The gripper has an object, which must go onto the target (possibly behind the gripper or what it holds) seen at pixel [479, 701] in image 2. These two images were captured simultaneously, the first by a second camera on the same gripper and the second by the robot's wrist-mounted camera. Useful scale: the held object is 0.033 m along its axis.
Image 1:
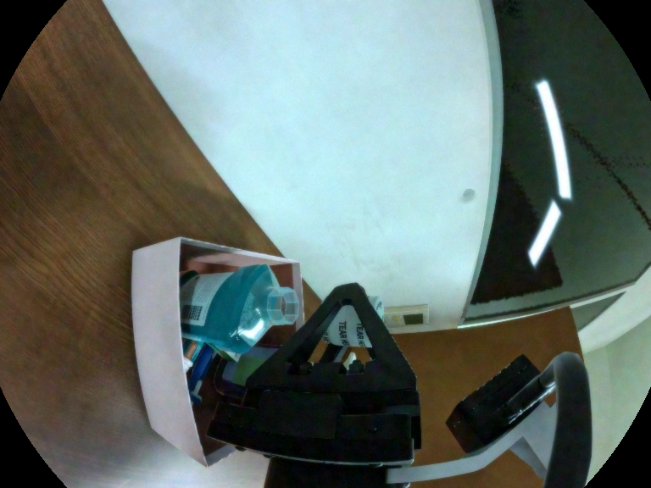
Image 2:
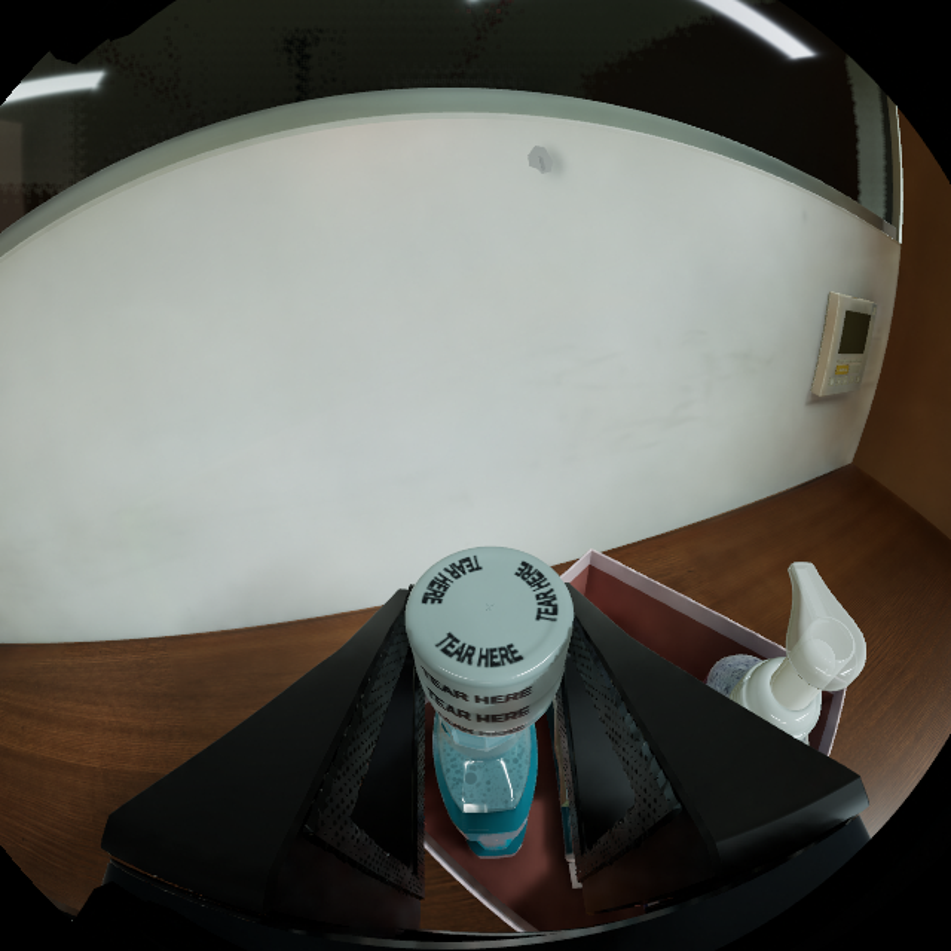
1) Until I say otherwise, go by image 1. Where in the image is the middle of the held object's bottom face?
[328, 318]
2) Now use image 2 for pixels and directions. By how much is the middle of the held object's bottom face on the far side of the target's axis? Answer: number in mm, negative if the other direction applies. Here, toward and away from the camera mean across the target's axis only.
-7.6
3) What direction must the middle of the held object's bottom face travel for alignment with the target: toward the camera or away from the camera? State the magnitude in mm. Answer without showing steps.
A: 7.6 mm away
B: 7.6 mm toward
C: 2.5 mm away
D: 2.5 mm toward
A
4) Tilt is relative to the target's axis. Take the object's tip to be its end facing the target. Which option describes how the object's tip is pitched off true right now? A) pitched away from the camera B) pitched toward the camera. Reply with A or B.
A
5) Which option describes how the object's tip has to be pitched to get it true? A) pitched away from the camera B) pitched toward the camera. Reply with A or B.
B
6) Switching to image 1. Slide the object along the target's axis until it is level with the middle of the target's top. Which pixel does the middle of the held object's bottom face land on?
[289, 318]
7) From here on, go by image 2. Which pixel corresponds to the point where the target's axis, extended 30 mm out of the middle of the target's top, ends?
[473, 650]
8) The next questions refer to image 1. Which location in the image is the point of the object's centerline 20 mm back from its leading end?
[358, 320]
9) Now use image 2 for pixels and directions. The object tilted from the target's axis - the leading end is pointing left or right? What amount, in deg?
left, 0.7°
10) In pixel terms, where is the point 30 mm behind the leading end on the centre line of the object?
[489, 613]
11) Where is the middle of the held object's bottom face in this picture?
[491, 677]
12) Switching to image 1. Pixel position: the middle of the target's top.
[290, 306]
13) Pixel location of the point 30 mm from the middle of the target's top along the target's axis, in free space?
[331, 305]
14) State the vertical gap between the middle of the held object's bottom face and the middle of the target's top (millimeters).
28.5 mm
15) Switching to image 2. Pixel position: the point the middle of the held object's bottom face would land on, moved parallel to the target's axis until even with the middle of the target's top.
[494, 722]
